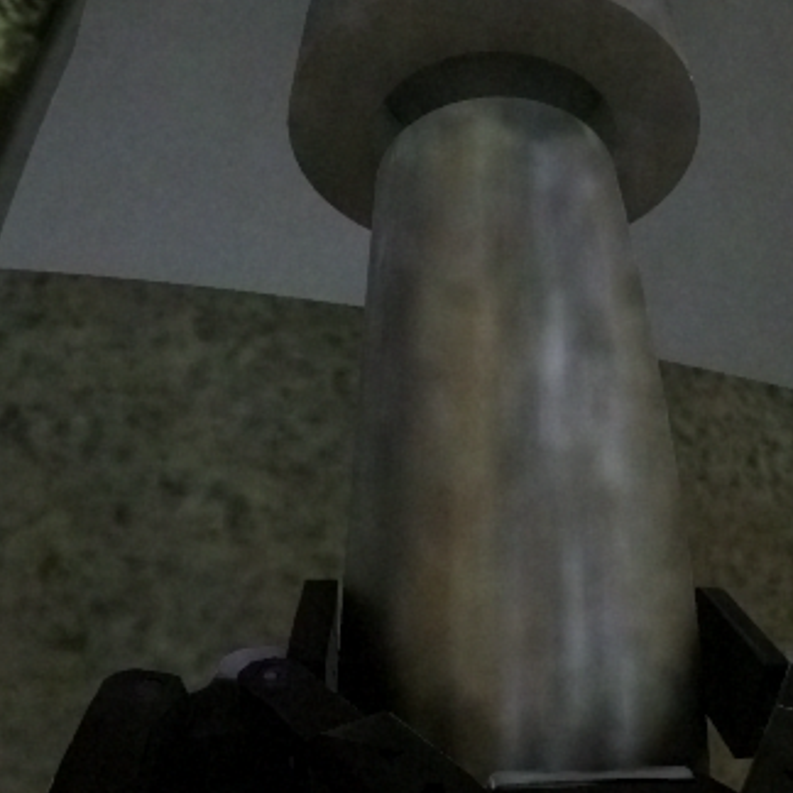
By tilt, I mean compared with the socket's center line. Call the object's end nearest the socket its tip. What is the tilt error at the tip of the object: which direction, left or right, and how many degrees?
Left, 2°

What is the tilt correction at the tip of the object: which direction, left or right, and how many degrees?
Right, 2°

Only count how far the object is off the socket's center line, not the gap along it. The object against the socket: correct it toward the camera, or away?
toward the camera

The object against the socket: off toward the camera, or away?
away

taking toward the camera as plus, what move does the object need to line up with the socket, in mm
+3.7 mm

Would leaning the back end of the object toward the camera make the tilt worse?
Yes

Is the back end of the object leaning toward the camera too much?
Yes
